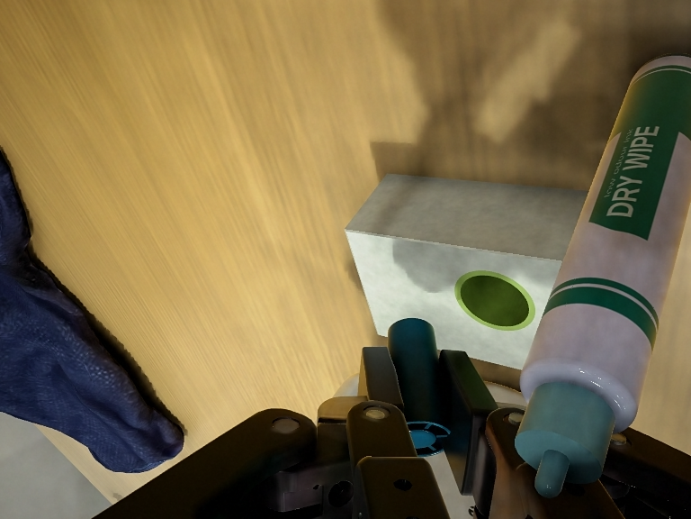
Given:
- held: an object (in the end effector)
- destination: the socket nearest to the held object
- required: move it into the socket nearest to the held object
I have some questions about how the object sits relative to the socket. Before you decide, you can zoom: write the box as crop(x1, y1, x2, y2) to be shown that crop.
crop(300, 139, 680, 519)
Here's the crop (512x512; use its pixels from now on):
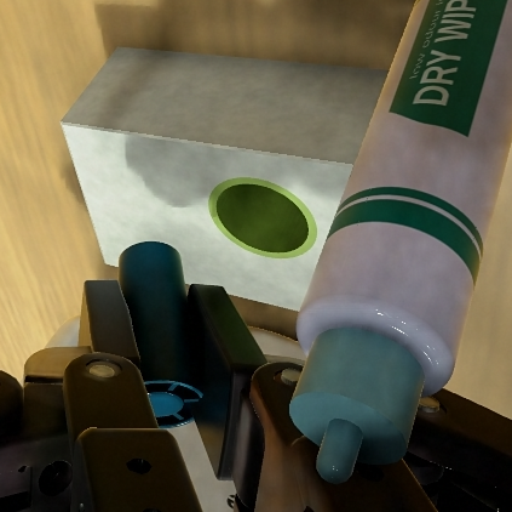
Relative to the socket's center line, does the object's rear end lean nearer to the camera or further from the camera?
Nearer
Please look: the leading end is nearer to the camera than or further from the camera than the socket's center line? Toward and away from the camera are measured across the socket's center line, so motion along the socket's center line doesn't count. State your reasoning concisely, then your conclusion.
Leading end at x=149, y=260, socket at x=261, y=219
Gap along the axis ≈ 17.1 mm
Pushed straight in, it lands at x=179, y=207
Its miss has a component of 26.9 px further from the camera
Scale that way ≈ 2.79 px/mm
Offset = 26.9 / 2.79 = 9.6 mm
Final answer: Further
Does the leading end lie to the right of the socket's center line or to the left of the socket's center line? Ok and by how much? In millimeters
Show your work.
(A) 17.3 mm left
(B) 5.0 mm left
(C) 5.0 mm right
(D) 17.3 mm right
Leading end at x=149, y=260, socket at x=261, y=219
Gap along the axis ≈ 17.1 mm
Pushed straight in, it lands at x=179, y=207
Its miss has a component of 77.5 px to the left
Scale that way ≈ 4.49 px/mm
Offset = 77.5 / 4.49 = 17.3 mm
Final answer: A
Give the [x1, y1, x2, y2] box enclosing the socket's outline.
[216, 183, 308, 252]
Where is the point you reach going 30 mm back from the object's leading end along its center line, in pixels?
x=157, y=381
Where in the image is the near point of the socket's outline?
x=277, y=191
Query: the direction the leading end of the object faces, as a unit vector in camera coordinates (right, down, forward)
[0.03, -0.70, 0.72]
